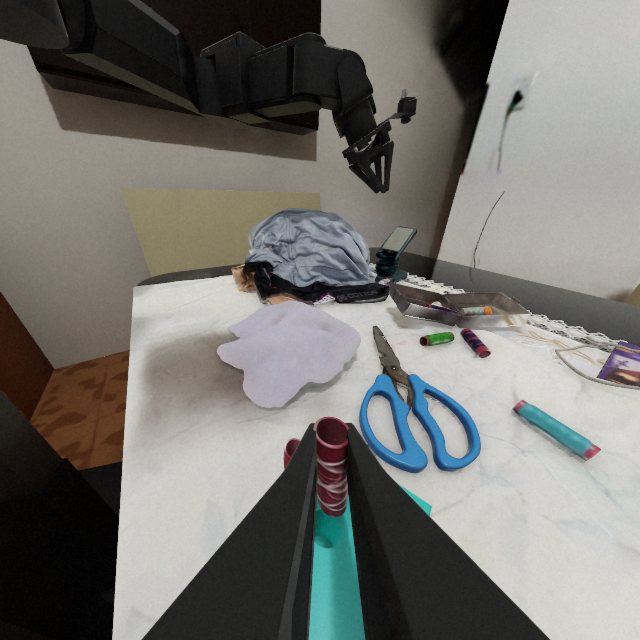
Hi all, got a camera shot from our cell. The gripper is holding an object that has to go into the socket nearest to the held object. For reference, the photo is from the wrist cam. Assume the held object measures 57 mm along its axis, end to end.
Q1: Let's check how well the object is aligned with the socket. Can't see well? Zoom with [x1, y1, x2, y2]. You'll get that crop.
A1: [250, 410, 410, 570]
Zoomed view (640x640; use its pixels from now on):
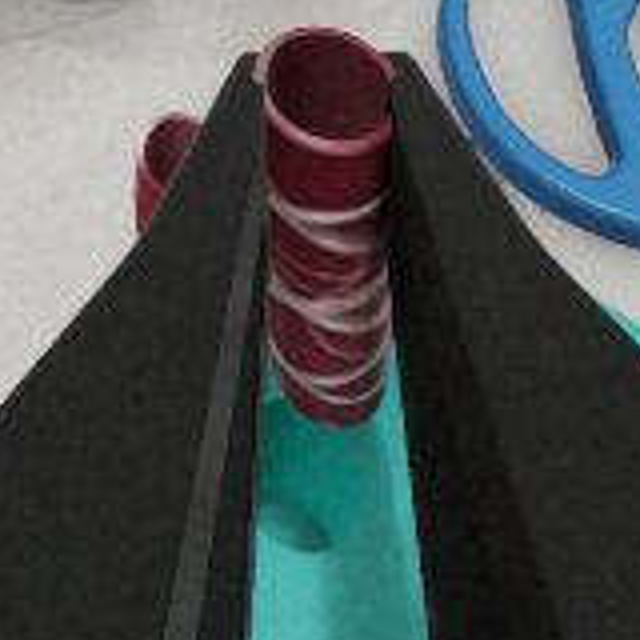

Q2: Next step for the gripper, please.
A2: Swing the object's top 3° right, pivoting on its lower end. Move the object 2.5 mm left and 7.8 mm closer to the camera. Then guide it straight in.

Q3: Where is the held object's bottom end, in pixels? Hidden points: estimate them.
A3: (328, 363)

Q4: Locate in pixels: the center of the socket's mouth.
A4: (297, 471)

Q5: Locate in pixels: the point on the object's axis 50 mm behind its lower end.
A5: (328, 126)

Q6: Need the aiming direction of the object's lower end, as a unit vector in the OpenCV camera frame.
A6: [0.03, 0.88, 0.48]

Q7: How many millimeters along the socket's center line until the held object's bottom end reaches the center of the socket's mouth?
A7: 10.9 mm

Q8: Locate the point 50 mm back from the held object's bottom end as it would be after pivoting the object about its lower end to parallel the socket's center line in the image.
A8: (355, 127)

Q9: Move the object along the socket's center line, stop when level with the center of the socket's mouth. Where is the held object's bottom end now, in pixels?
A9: (323, 402)

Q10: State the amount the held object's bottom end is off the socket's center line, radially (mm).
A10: 8.2 mm
